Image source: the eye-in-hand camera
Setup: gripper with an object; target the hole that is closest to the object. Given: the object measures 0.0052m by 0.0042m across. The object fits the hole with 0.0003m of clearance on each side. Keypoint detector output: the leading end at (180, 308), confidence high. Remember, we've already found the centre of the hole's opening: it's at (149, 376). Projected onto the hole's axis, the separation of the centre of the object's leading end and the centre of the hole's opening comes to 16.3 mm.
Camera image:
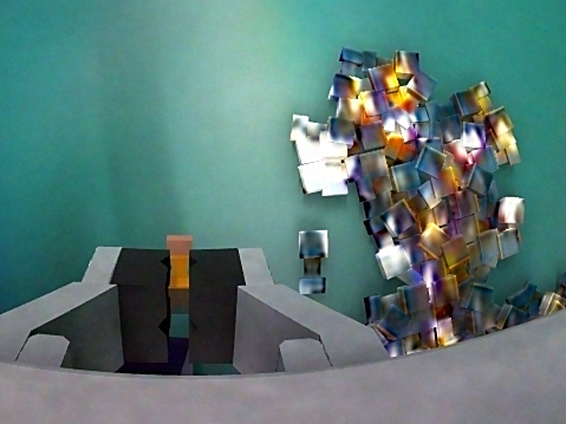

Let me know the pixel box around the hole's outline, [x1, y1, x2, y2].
[134, 369, 165, 383]
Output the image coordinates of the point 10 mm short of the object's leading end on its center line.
(179, 270)
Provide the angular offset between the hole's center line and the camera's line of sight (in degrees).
55
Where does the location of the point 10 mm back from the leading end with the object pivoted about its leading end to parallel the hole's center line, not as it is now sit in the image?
(178, 265)
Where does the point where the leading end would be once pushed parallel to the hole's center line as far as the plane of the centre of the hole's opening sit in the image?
(181, 369)
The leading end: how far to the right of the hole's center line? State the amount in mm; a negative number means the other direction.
7.0
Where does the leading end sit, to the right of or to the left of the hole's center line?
right
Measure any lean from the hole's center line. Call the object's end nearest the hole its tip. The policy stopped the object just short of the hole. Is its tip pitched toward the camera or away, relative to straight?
Its tip is pitched away from the camera.
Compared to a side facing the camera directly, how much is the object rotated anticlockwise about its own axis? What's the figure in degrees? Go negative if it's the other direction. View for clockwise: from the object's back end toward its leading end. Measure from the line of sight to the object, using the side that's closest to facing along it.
-2
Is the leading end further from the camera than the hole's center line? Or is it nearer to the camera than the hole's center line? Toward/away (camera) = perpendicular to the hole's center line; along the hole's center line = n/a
further
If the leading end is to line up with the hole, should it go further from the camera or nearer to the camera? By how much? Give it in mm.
2.5 mm nearer
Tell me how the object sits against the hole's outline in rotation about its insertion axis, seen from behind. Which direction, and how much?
Counterclockwise, 8 degrees
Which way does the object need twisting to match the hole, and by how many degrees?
Clockwise, 8°
